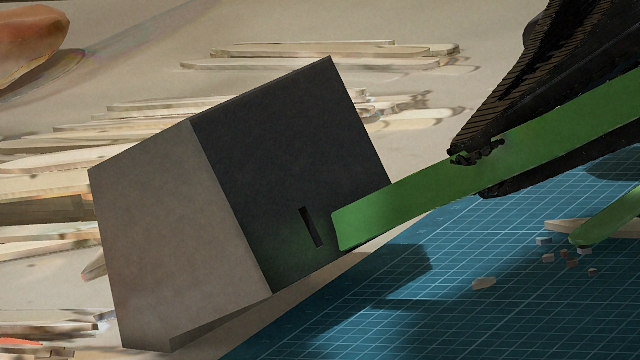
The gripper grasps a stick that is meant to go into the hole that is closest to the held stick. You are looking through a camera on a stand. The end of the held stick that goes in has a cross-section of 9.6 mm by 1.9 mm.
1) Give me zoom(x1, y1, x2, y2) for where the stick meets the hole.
zoom(230, 100, 450, 320)
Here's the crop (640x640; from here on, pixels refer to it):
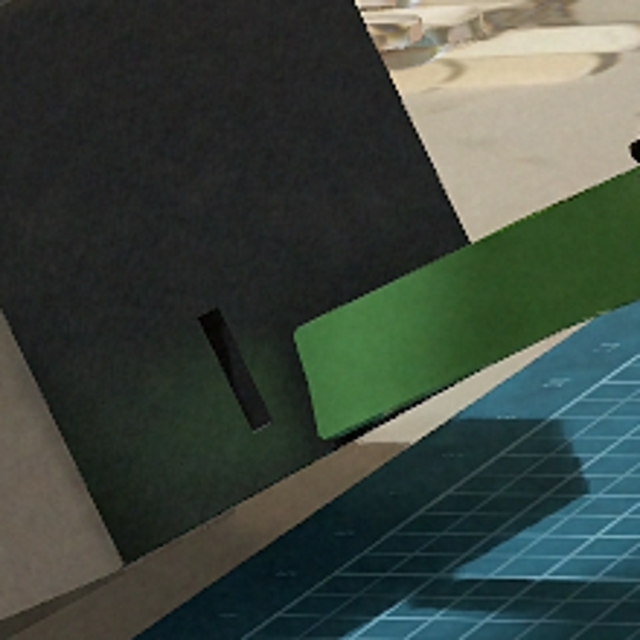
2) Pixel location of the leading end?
[312, 385]
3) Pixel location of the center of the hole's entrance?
[235, 369]
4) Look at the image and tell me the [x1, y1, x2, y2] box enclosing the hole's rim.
[197, 306, 273, 433]
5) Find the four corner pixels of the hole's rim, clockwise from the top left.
[197, 317], [218, 306], [273, 422], [253, 433]
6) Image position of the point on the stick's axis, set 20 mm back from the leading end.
[478, 308]
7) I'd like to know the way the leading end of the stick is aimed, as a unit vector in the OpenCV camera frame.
[-0.65, 0.32, 0.68]
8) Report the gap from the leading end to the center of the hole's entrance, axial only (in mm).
1.6
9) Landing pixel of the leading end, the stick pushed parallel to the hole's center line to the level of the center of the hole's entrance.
[299, 390]
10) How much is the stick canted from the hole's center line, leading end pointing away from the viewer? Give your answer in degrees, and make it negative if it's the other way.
1
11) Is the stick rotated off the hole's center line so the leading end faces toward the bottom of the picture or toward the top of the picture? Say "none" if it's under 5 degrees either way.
none
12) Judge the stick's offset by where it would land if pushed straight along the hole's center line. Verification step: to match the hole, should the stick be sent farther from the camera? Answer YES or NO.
NO
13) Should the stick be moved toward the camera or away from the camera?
toward the camera
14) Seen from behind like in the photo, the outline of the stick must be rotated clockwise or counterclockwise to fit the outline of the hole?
counterclockwise
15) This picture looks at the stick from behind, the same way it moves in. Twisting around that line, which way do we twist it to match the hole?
Counterclockwise.
